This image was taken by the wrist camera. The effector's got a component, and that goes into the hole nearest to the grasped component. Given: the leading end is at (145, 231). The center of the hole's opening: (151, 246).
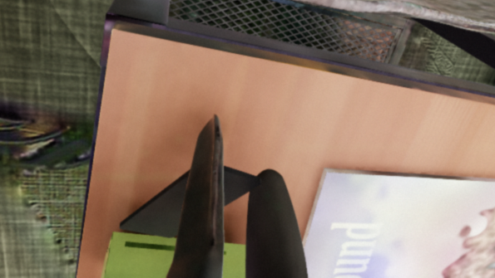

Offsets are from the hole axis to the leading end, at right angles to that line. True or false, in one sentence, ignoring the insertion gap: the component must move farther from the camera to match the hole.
True, it must move farther from the camera.
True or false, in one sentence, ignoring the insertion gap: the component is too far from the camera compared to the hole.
False, it is not too far from the camera.
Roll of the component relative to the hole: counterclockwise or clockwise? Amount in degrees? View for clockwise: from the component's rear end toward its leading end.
counterclockwise, 2.3°
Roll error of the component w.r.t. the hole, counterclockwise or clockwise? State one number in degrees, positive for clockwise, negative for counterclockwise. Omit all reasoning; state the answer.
-2.3
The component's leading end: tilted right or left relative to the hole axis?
left
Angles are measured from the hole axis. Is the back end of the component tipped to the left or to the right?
right
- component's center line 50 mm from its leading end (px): (207, 189)
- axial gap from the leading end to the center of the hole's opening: 36.2 mm
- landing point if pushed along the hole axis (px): (133, 258)
